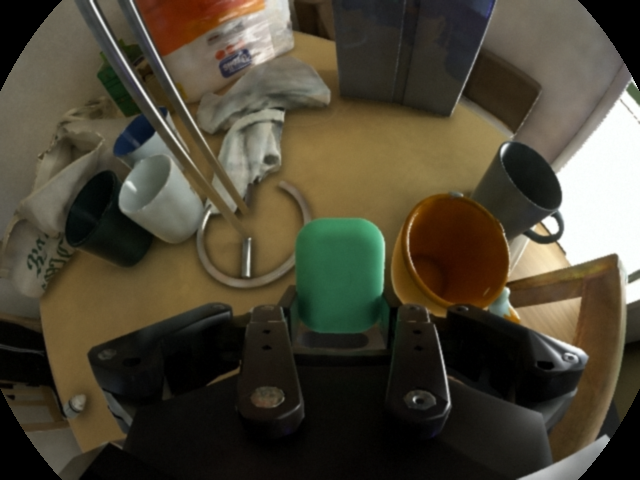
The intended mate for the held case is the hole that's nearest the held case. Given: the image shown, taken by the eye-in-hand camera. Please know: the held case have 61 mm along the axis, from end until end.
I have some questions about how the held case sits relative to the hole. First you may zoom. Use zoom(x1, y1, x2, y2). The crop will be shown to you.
zoom(190, 200, 460, 470)
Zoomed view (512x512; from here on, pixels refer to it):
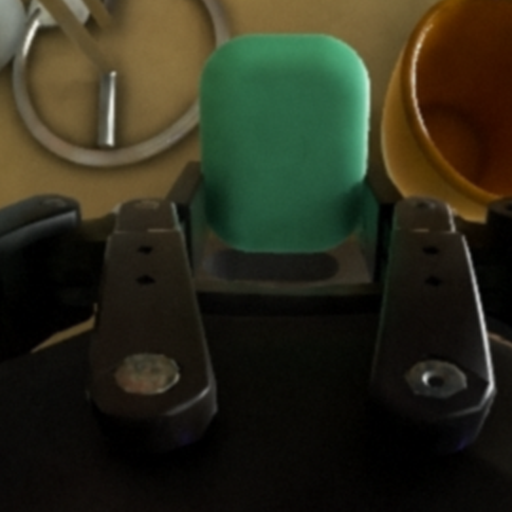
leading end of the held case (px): [282, 247]
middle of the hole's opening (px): [271, 264]
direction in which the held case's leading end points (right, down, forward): [0.01, 0.99, 0.11]
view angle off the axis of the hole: 63 degrees
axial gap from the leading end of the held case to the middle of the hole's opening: 18.8 mm
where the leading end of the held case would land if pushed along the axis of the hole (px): [280, 302]

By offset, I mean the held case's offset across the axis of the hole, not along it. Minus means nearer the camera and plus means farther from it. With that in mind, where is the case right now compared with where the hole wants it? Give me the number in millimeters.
-25.6 mm

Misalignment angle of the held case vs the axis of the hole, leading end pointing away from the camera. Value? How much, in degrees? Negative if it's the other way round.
3

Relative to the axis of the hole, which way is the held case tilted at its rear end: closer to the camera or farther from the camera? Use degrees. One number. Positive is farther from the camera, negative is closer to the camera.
-3
